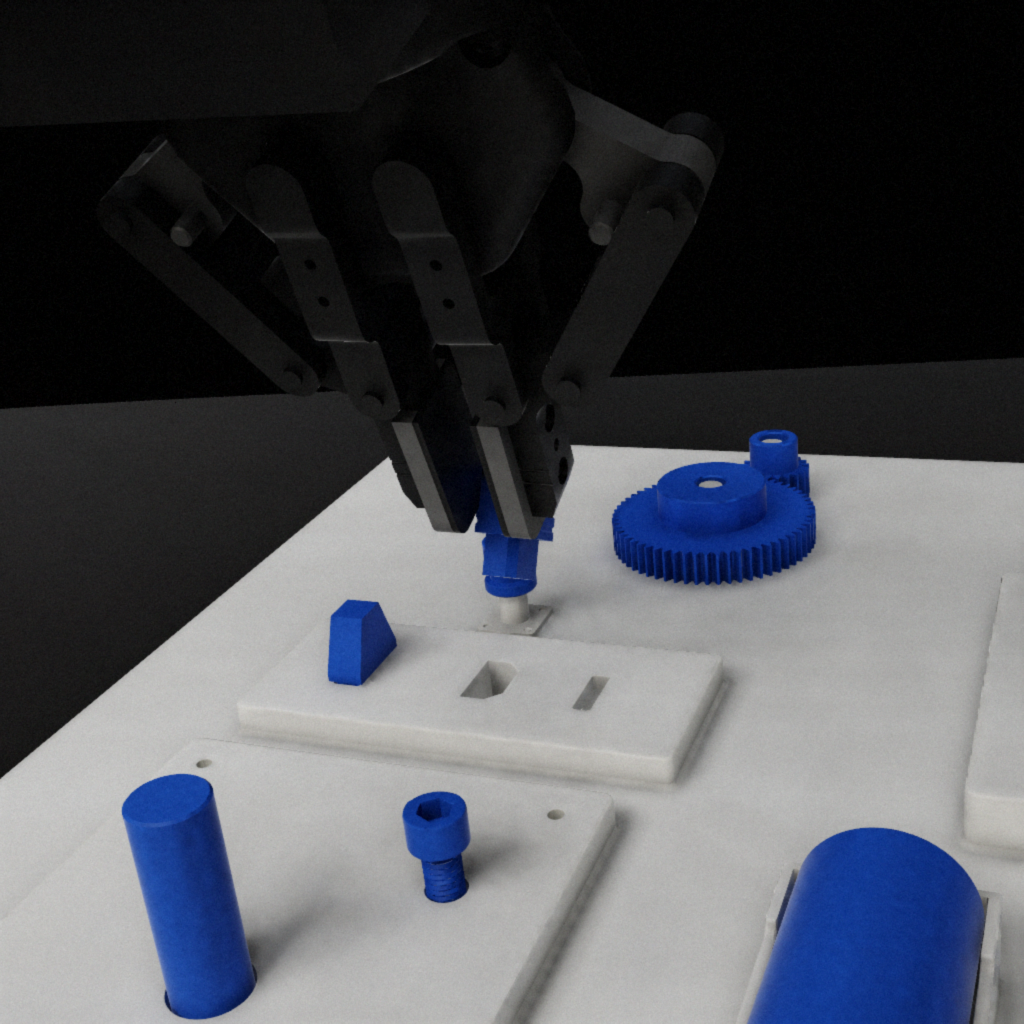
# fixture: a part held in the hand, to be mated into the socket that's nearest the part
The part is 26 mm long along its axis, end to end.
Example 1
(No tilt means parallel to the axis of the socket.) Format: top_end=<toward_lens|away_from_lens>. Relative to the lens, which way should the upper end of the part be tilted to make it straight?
top_end=toward_lens
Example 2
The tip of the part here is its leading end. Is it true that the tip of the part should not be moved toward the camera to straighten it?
Yes
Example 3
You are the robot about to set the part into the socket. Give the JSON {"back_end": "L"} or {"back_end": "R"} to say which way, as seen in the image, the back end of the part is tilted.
{"back_end": "R"}
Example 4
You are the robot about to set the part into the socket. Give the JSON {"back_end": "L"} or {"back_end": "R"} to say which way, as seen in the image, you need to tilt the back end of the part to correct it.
{"back_end": "L"}
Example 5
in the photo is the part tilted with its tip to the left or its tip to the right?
left
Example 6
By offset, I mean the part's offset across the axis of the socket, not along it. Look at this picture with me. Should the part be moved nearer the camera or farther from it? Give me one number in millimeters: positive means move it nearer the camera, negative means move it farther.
-3.9 mm
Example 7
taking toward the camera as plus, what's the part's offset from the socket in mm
+3.9 mm
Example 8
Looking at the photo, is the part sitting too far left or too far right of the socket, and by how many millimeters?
Too far right, 7.6 mm
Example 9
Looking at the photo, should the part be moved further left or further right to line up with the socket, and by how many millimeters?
Further left, 7.6 mm
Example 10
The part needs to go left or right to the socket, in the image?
Left
